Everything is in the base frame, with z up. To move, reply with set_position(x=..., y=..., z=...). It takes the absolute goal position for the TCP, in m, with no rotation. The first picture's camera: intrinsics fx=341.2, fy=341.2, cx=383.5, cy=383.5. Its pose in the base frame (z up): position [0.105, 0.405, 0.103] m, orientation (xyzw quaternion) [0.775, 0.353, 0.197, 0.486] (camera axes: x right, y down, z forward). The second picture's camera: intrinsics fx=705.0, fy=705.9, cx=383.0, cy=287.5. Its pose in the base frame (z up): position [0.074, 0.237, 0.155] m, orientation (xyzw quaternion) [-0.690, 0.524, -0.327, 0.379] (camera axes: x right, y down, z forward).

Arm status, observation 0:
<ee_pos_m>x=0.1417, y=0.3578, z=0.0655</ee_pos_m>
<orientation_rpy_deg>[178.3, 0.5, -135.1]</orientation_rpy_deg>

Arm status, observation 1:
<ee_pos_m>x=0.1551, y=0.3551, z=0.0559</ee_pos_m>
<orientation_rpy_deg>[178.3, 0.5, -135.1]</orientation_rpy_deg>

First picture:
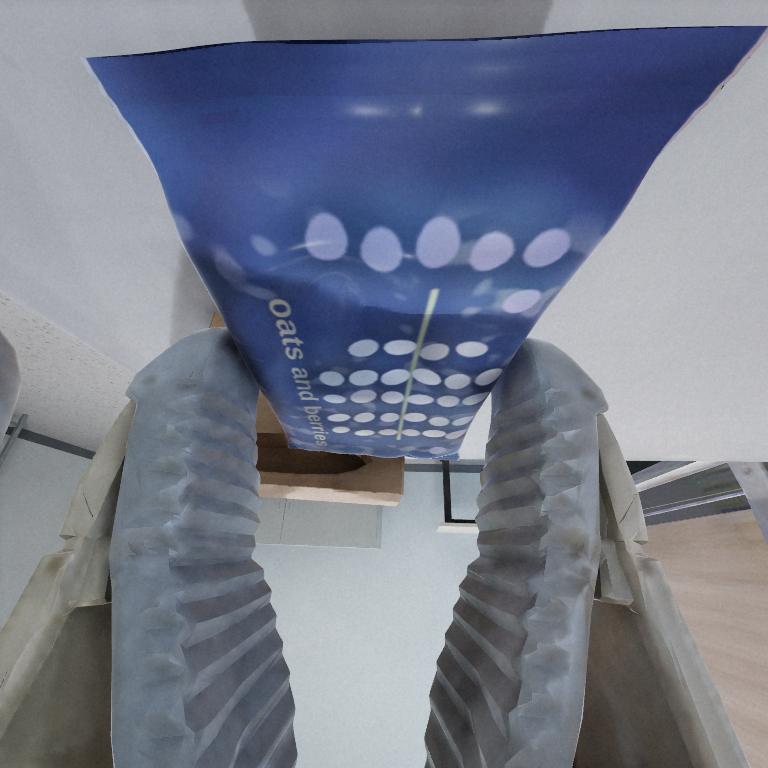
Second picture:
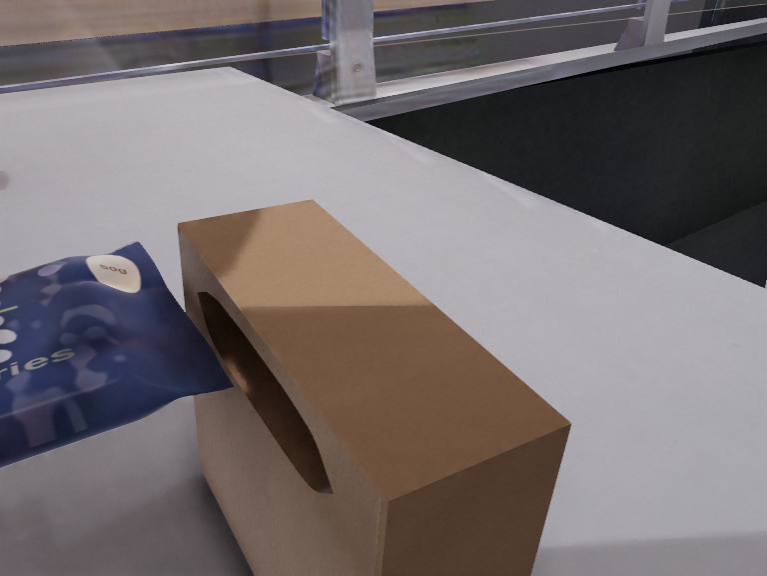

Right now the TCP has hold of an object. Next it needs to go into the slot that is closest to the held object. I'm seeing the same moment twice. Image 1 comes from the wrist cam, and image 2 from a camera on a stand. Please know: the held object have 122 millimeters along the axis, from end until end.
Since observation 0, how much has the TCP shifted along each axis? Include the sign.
x=0.0134, y=-0.0027, z=-0.0096
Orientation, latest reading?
[178.3, 0.5, -135.1]
